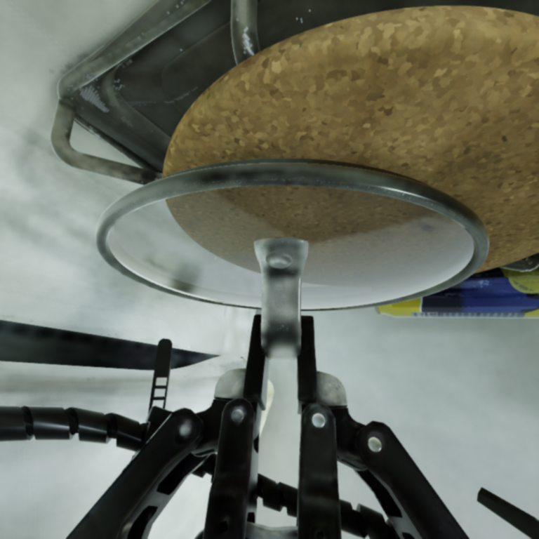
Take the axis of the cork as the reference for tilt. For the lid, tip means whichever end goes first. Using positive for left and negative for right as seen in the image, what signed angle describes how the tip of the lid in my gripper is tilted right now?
3°
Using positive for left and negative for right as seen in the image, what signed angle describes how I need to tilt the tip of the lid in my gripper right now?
-3°
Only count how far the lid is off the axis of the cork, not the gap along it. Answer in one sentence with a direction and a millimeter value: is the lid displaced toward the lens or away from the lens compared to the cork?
It is displaced 6.7 mm away from the lens.
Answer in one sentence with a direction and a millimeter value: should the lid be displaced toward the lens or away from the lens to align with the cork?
It should be displaced 6.7 mm toward the lens.
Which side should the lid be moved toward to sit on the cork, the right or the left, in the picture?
right
